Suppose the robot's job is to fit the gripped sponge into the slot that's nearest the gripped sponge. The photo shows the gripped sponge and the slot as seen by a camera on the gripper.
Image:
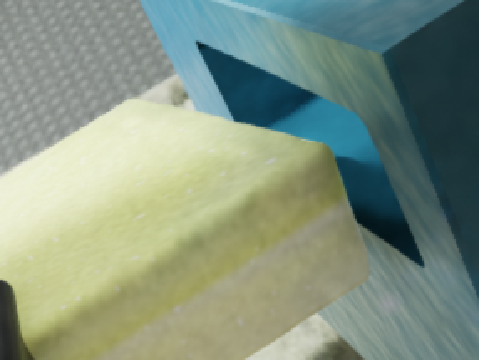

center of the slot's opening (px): (289, 134)
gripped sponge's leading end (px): (240, 168)
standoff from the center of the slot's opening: 7 mm
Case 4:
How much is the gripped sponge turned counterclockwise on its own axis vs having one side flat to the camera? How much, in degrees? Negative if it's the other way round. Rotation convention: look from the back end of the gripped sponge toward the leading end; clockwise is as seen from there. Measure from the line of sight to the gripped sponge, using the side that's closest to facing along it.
-23
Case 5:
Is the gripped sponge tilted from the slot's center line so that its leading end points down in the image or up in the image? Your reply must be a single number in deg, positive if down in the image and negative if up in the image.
0
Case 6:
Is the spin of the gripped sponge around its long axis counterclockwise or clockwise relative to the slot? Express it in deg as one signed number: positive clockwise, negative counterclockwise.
1
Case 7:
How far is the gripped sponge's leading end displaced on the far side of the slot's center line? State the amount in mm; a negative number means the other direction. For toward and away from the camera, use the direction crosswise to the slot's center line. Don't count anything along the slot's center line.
10
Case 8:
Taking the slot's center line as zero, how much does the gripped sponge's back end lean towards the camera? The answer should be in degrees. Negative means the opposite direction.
11
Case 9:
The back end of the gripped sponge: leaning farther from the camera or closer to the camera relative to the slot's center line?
closer
